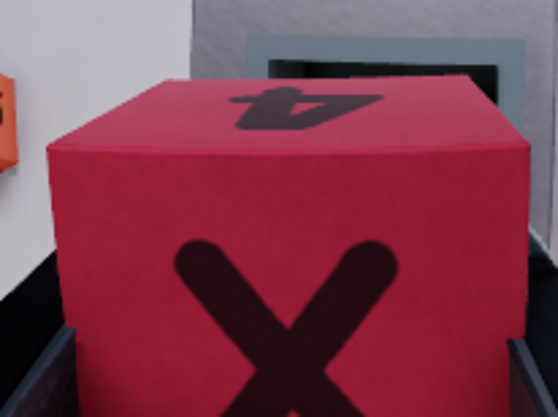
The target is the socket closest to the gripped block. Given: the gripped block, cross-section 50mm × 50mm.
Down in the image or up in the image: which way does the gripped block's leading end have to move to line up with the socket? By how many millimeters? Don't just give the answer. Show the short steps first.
Leading end at (318,224), socket at (377,179)
Gap along the axis ≈ 41.6 mm
Pushed straight in, it lands at (374,180)
Its miss has a component of 1.5 px down in the image
Scale that way ≈ 4.45 px/mm
Offset = 1.5 / 4.45 = 0.3 mm
Answer: 0.3 mm up

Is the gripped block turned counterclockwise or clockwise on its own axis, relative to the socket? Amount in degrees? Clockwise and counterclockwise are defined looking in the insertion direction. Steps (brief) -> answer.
Across its leading end, its midline runs from (172,221) to (468,219)
Matched to the socket, that would run from (172,217) to (468,224)
So it's rolled about 2° counterclockwise
Answer: 2 degrees counterclockwise

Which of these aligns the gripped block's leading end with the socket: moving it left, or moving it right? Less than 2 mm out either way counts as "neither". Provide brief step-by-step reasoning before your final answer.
Leading end at (318,224), socket at (377,179)
Gap along the axis ≈ 41.6 mm
Pushed straight in, it lands at (374,180)
Its miss has a component of 3.0 px left
Scale that way ≈ 4.49 px/mm
Offset = 3.0 / 4.49 = 0.7 mm
Answer: neither

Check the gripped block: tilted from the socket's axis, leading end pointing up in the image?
yes

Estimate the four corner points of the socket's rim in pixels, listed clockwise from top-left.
(268,59), (498,65), (489,296), (265,276)

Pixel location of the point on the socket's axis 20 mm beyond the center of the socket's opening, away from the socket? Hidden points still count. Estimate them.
(354,197)
